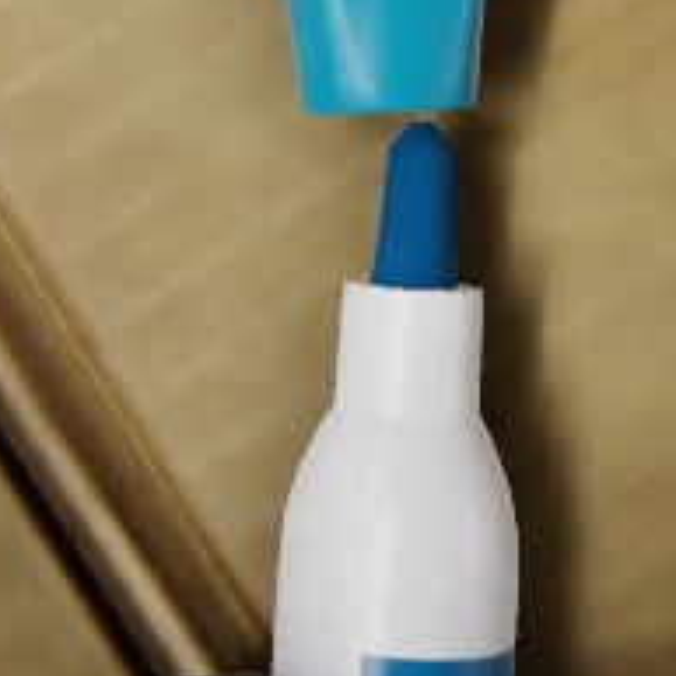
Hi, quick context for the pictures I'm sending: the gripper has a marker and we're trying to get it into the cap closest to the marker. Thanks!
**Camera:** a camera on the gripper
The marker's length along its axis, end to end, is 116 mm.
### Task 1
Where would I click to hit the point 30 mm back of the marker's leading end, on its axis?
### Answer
(399, 528)
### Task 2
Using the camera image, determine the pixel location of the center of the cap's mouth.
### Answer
(388, 111)
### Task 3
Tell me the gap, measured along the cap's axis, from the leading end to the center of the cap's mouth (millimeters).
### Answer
1 mm
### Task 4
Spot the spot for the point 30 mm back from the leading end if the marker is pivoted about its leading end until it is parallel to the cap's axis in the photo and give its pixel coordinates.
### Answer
(436, 528)
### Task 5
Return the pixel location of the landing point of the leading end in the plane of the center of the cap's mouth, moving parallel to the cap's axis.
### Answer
(421, 109)
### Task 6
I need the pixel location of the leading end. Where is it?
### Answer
(422, 122)
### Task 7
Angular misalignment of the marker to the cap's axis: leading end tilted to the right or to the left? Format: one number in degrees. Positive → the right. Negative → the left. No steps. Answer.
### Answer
5
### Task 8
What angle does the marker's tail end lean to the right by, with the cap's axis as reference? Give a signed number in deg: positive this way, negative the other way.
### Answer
-5
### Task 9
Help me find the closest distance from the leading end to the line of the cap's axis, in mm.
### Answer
3 mm
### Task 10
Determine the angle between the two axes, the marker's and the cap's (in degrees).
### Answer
5°
